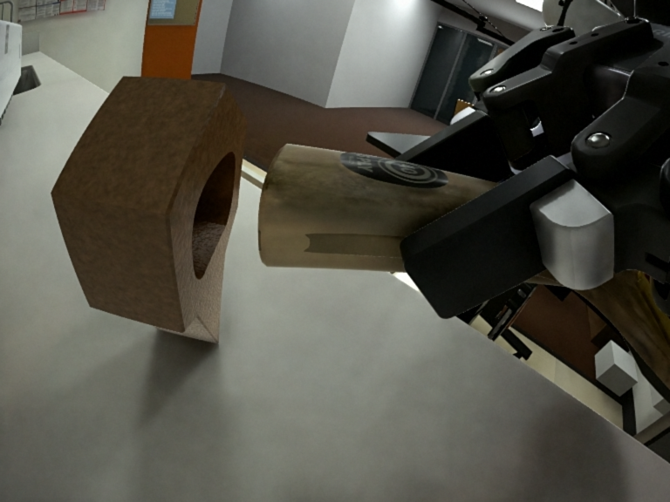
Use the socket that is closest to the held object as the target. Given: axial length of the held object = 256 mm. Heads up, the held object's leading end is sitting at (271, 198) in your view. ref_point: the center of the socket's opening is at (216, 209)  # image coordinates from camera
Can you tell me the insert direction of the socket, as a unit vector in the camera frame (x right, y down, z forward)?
[-0.97, -0.19, -0.16]
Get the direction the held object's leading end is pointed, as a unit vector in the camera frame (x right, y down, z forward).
[-0.99, -0.12, -0.04]
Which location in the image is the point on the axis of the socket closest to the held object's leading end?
(267, 218)
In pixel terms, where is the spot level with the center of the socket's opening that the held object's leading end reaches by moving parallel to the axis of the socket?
(219, 188)
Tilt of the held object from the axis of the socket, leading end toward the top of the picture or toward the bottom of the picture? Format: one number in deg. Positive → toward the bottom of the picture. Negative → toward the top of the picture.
+5
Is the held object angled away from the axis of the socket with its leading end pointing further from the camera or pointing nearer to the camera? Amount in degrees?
7 degrees further
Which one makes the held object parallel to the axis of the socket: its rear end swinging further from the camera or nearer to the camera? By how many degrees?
7 degrees further
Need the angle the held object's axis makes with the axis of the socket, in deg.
8
